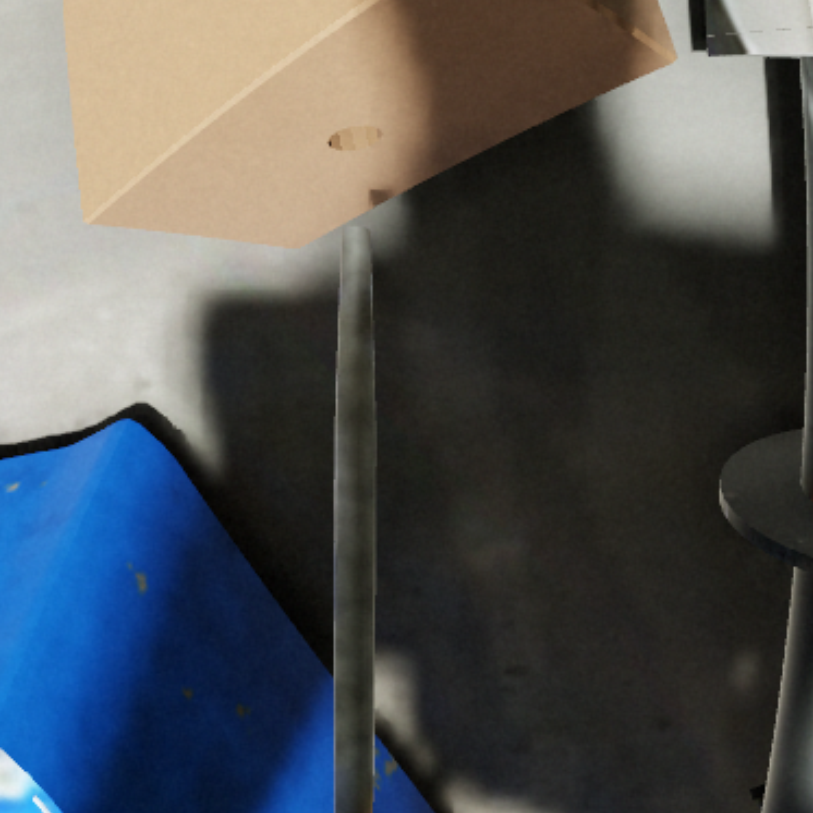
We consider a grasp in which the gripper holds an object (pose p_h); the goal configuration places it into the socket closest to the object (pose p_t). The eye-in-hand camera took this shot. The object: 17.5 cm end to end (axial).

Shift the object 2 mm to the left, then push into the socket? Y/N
No. That move goes the wrong way. Swing the object's back end 10° to the right and 4° nearer to the camera, pivoting on its leading end. Shift the object 2 mm to the right. Then push it straight in.

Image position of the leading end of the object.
[356, 230]

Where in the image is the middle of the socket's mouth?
[355, 138]

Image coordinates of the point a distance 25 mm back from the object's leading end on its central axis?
[355, 463]

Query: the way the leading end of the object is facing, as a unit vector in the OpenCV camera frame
[0.00, -0.99, -0.11]

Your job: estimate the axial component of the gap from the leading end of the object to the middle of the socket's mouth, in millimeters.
11

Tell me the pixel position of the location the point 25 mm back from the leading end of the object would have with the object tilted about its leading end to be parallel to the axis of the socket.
[398, 458]

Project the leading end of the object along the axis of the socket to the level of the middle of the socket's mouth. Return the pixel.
[338, 139]
